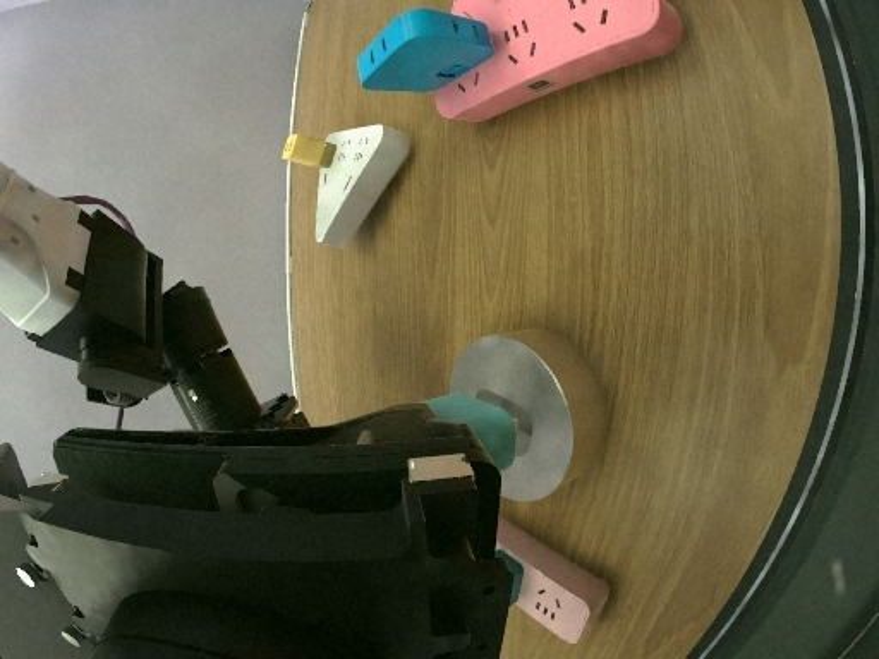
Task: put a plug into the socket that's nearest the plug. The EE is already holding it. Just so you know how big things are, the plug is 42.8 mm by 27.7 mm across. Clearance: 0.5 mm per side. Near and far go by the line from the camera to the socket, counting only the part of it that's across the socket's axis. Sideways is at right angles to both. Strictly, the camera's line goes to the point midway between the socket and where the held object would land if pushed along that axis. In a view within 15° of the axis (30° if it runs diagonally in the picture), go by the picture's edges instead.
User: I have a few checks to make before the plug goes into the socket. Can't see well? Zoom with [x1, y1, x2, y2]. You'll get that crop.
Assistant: [440, 280, 660, 500]
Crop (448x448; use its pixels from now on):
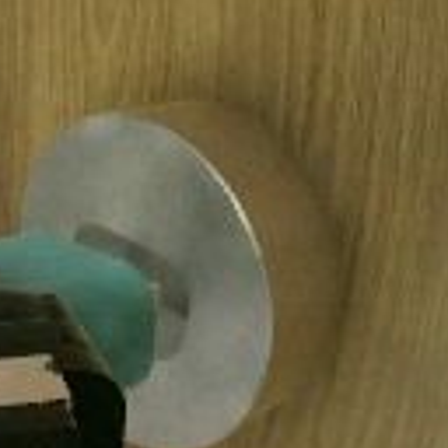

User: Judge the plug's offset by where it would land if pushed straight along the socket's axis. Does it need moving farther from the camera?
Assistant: Yes.

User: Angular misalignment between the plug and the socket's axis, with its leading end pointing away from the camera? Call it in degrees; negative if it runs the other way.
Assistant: -1

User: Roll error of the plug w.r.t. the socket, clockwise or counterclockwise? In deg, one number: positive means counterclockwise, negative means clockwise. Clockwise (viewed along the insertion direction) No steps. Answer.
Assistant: +6

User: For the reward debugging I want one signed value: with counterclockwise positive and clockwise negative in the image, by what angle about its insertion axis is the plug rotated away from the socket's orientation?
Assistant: 6°

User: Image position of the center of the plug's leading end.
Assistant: (138, 285)

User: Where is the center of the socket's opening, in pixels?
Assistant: (124, 290)

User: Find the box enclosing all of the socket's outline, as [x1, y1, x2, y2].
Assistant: [69, 223, 189, 359]

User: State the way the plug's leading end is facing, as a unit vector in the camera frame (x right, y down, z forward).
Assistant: [0.82, -0.11, 0.56]

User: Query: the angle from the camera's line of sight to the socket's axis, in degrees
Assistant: 49°

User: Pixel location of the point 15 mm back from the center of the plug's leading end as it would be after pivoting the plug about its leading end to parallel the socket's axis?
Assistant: (89, 303)

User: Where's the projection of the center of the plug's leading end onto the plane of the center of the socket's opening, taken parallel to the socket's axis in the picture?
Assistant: (180, 269)

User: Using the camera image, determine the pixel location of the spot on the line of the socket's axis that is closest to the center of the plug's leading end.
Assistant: (83, 305)
